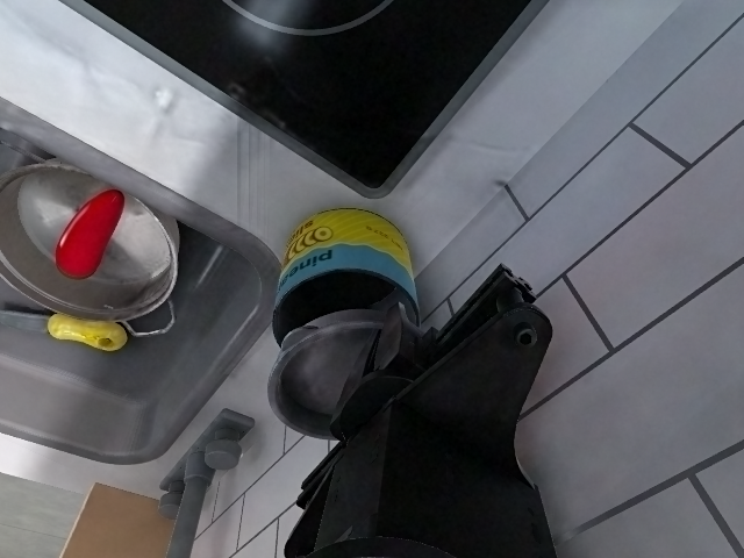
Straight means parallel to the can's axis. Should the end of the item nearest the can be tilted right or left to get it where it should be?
right
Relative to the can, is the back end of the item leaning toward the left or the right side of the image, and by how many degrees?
Toward the right side, 9 degrees
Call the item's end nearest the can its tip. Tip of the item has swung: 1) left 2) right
1
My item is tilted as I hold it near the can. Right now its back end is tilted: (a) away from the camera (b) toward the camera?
b
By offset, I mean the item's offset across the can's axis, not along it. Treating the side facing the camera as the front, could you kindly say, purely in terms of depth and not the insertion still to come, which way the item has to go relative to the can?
Toward the front
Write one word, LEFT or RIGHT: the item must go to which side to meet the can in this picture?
LEFT
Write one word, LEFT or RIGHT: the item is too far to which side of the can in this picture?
RIGHT
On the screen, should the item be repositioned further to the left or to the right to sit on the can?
It should be repositioned further to the left.
